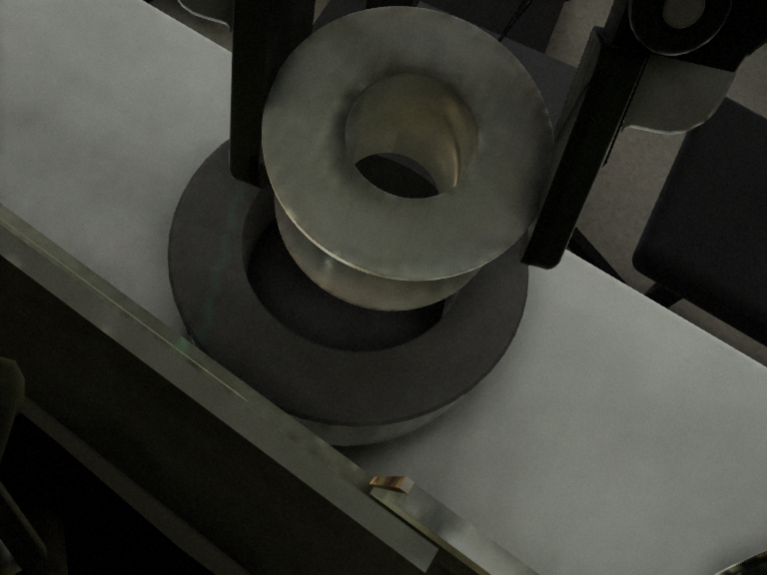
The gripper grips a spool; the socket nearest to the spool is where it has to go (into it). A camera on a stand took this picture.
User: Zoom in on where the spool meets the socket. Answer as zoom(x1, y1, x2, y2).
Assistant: zoom(160, 0, 620, 460)
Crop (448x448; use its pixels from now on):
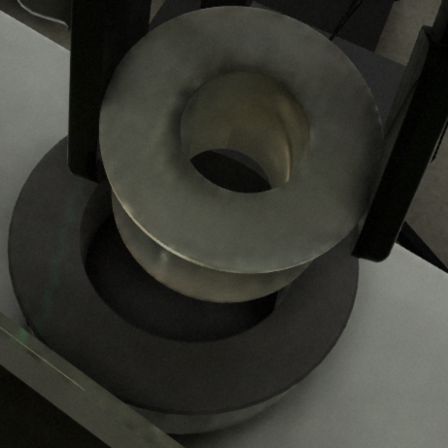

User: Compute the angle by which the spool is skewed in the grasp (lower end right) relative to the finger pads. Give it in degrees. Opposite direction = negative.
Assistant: -9

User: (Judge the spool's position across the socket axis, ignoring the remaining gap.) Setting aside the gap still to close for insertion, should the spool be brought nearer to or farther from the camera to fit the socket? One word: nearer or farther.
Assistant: nearer

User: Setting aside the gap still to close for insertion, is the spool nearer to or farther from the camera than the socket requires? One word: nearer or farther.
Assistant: farther

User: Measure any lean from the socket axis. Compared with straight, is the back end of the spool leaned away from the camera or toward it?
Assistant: Toward the camera

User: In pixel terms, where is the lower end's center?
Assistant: [223, 194]

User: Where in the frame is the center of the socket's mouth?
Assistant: [191, 237]

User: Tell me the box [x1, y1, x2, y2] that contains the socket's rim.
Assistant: [80, 148, 297, 341]

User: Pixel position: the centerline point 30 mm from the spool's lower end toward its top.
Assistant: [244, 134]

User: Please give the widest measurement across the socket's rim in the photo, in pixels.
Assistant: 220 px

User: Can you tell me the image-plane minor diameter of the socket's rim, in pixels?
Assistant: 191 px

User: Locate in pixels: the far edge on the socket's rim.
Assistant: [215, 152]

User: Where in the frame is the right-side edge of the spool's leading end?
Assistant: [328, 223]

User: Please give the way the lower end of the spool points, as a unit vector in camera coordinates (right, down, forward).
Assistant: [-0.11, 0.21, 0.97]

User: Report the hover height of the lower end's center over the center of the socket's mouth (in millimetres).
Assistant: 7.6 mm

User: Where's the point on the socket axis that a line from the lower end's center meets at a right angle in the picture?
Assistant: [195, 221]

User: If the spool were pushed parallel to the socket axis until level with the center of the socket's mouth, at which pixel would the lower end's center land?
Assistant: [218, 211]

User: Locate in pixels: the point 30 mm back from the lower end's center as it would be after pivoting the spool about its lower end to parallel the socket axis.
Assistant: [250, 104]
